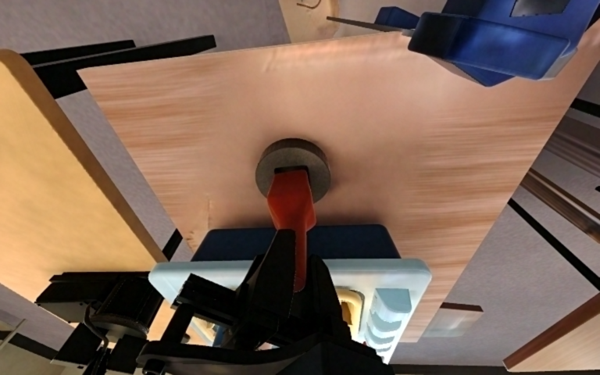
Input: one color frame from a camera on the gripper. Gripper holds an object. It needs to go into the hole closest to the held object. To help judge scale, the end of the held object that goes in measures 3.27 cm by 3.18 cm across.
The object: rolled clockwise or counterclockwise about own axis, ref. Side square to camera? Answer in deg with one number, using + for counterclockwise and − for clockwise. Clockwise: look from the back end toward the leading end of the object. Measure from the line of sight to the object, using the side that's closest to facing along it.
10
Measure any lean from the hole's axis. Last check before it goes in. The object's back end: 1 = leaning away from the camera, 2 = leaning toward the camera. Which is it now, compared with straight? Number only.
2
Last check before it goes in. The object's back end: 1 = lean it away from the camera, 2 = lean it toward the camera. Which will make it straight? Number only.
1
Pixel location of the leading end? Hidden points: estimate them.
(292, 186)
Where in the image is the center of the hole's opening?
(292, 181)
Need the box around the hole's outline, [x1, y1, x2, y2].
[272, 164, 311, 195]
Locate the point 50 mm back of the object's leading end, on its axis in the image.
(292, 219)
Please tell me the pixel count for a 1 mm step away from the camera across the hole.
0.8
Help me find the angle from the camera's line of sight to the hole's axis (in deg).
36 degrees
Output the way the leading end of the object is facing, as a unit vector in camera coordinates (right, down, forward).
[-0.03, -0.48, 0.87]
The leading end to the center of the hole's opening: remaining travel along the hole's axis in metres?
0.0086 m
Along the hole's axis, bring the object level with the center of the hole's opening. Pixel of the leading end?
(292, 181)
